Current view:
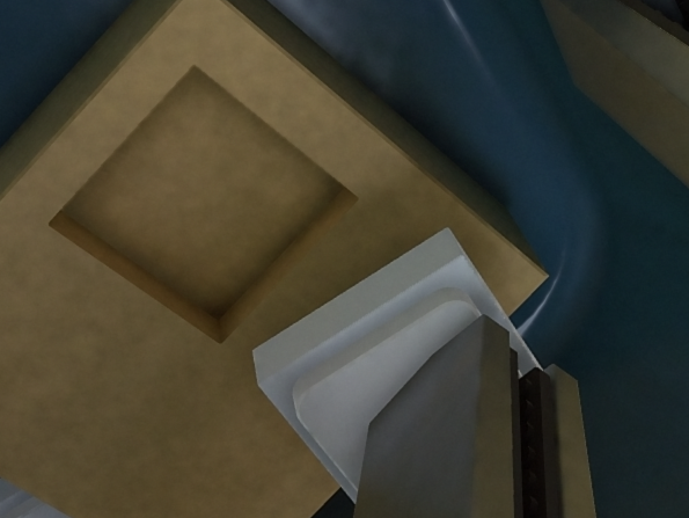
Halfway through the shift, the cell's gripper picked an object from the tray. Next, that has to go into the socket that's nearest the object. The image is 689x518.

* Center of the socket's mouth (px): [207, 211]
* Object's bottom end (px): [408, 368]
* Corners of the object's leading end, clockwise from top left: [251, 349], [447, 225], [553, 386], [373, 500]
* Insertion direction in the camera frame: [-0.26, -0.41, 0.87]
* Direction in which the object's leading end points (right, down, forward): [-0.27, -0.40, 0.87]
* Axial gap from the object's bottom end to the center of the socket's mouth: 3.24 cm
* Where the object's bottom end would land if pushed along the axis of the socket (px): [374, 271]

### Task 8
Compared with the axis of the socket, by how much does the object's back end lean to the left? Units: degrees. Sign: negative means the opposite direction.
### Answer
0

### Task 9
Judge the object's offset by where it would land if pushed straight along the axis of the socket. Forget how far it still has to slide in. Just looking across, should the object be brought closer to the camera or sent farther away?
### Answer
closer

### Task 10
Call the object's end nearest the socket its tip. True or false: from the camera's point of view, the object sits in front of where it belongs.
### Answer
False

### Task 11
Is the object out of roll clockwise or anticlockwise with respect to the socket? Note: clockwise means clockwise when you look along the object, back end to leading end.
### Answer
Clockwise

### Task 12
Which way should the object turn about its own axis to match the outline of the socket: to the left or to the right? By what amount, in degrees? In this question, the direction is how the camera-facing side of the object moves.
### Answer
15 deg left

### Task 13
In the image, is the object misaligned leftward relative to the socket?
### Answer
No

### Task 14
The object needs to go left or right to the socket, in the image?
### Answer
Left

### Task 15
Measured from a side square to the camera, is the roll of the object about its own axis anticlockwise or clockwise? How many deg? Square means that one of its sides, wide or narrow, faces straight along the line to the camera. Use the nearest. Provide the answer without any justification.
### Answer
14 deg anticlockwise

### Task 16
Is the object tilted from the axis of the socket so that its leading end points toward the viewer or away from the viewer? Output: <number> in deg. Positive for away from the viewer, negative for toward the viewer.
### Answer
0
